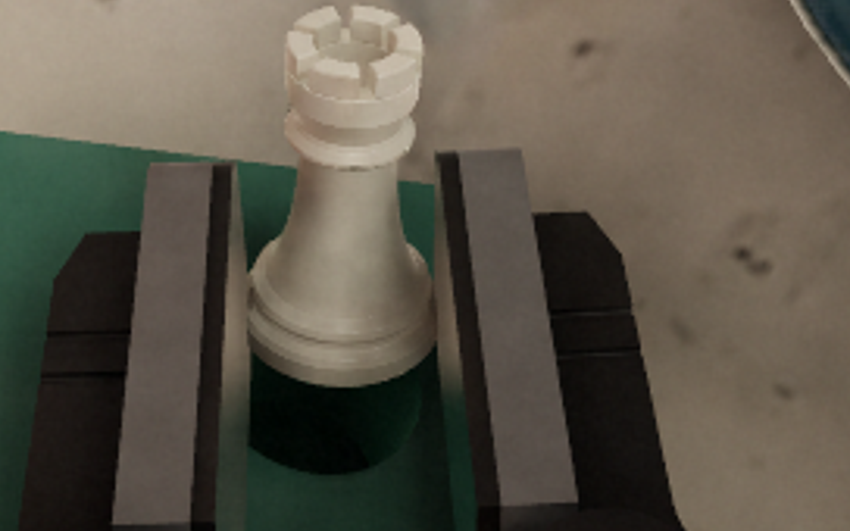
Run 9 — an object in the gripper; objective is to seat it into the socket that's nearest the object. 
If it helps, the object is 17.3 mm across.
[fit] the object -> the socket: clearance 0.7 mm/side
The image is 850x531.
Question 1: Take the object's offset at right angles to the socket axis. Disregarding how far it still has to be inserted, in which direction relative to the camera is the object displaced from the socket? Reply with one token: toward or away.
away

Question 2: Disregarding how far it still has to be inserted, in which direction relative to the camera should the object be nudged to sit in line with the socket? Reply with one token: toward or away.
toward

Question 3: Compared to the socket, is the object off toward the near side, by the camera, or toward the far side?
Toward the far side, 2.6 mm.

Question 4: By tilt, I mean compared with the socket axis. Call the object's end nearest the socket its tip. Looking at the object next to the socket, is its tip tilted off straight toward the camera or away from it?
Its tip is tilted off toward the camera.

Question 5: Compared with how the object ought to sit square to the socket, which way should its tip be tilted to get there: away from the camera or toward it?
Away from the camera

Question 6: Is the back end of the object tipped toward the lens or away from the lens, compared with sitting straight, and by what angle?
Away from the lens, 10°

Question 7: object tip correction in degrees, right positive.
-13

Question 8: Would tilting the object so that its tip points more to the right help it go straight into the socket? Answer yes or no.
no

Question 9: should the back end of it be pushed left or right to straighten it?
right
